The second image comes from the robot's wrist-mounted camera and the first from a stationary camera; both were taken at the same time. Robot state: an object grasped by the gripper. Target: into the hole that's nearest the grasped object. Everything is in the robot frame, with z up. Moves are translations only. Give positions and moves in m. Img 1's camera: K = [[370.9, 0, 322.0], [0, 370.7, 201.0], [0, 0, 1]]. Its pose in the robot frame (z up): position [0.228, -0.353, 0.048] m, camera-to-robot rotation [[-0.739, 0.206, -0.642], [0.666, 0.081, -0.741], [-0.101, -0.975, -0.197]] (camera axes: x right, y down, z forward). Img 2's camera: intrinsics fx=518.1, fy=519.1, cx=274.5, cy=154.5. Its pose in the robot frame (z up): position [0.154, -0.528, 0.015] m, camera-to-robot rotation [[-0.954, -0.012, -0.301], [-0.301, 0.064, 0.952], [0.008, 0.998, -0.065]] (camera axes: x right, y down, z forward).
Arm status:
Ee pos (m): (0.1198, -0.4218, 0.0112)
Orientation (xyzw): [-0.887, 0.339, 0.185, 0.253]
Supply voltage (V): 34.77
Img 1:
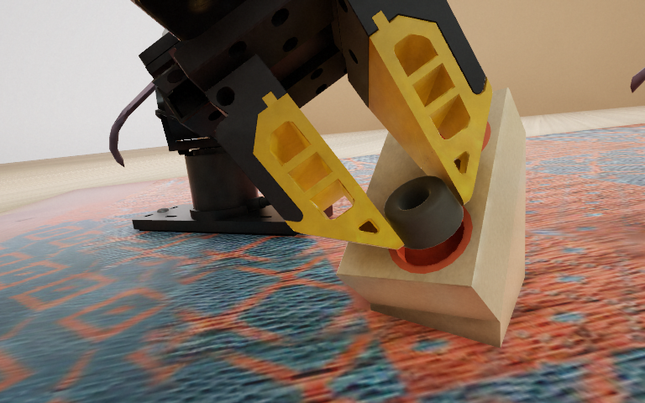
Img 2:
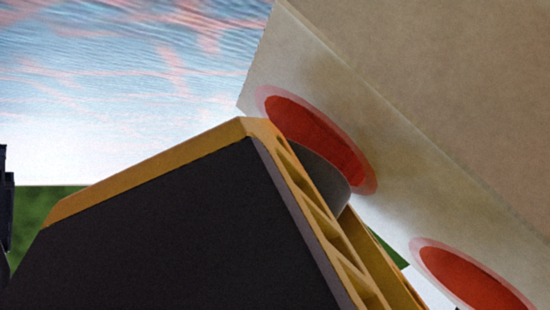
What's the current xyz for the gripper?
(0.1198, -0.4218, 0.0112)
